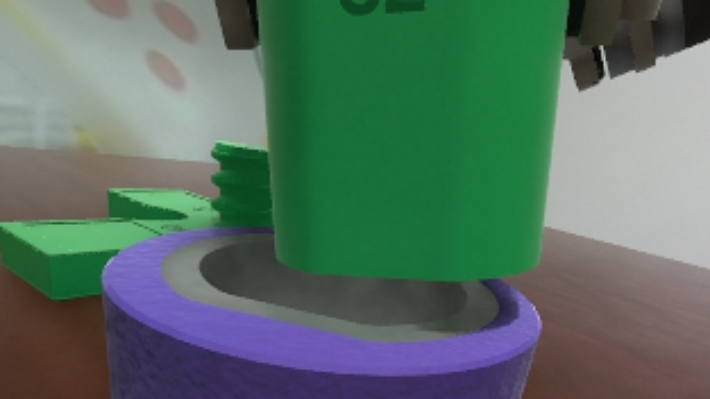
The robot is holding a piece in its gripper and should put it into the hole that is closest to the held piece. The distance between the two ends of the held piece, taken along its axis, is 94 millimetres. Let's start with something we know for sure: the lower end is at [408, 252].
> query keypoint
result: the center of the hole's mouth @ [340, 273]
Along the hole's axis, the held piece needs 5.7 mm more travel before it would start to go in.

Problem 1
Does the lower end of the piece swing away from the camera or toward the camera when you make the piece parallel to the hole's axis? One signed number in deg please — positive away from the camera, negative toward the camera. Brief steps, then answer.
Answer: If it were straight, the piece would be seen about 77° from end-on
It's seen about 80° from end-on
Its tail end leans 80 - 77 = 3° away from the camera, so its lower end points toward the camera
Answer: 3
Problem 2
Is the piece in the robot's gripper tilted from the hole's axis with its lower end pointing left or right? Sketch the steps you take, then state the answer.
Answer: Lower end at [408, 252]
30 mm back along its center line: [411, 44]
If it were straight, that would be at [443, 45]
The difference has a component of 30.7 px left
At about 7.03 px/mm, that's 30.7 / 7.03 = 4.4 mm
Its tail end leans asin(4.4 / 30) = 8° that way, so its lower end points right
Answer: Right
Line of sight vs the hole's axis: 74°
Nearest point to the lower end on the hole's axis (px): [344, 240]
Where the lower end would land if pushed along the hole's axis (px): [402, 284]
